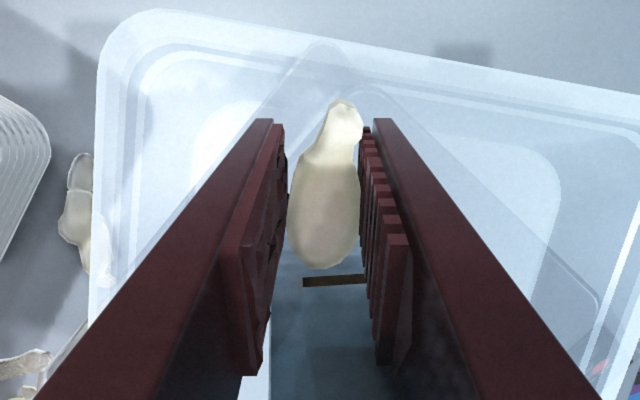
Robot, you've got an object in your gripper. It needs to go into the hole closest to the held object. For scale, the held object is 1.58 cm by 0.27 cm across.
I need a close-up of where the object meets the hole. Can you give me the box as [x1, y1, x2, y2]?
[140, 40, 410, 310]
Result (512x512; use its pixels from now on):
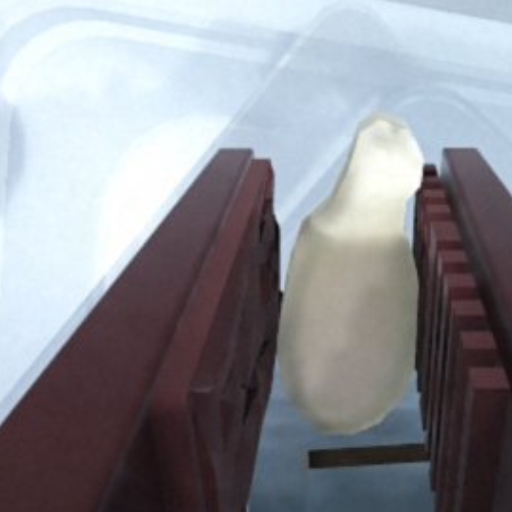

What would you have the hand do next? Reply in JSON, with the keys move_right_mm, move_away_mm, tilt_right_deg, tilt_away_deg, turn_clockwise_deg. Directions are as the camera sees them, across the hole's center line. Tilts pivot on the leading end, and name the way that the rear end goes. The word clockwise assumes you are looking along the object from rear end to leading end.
{"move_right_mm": 5.3, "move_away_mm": -1.8, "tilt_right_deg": -8, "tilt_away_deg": 10, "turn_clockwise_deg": 2}

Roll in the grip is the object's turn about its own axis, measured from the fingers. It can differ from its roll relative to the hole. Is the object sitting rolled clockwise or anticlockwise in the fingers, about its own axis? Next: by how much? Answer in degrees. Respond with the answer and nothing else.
10° anticlockwise

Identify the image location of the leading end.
(340, 428)

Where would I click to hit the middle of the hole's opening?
(387, 454)

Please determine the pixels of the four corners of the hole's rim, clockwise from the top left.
(305, 450), (458, 440), (472, 458), (309, 469)

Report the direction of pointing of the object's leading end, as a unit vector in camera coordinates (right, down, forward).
[-0.12, 0.92, 0.38]

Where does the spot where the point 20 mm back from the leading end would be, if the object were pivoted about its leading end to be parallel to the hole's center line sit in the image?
(339, 253)

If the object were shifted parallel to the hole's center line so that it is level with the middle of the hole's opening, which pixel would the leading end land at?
(340, 447)
